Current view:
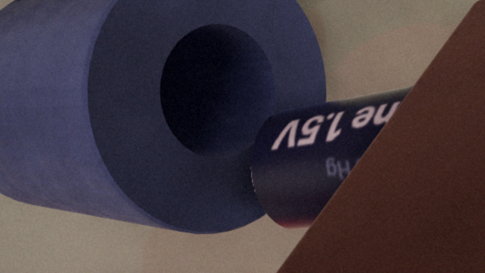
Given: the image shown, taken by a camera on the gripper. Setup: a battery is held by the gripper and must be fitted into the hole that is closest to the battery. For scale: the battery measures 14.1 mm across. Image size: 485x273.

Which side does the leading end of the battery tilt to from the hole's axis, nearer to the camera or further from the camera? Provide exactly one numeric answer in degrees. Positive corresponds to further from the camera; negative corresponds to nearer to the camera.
-9
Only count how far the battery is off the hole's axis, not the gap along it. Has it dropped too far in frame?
Yes
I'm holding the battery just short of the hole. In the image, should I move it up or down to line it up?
up
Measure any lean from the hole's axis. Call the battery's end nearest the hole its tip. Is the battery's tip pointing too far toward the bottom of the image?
Yes
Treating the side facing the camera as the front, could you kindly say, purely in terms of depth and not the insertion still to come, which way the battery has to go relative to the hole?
Toward the front
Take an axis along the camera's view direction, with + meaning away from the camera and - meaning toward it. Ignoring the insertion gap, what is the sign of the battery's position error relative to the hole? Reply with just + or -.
+
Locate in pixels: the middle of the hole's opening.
(220, 90)
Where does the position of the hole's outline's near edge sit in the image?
(159, 87)
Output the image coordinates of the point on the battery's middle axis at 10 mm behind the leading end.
(355, 160)
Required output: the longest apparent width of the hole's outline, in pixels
134 px
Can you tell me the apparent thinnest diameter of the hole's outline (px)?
114 px
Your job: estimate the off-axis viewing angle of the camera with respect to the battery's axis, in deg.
47°
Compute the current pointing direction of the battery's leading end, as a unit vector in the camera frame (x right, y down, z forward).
[-0.80, 0.19, 0.57]
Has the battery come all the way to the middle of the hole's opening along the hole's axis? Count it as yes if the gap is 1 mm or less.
No
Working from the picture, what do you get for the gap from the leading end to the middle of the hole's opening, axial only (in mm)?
8 mm
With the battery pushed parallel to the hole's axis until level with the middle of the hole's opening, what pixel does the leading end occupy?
(252, 166)
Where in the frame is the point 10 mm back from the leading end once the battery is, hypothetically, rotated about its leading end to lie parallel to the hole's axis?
(345, 172)
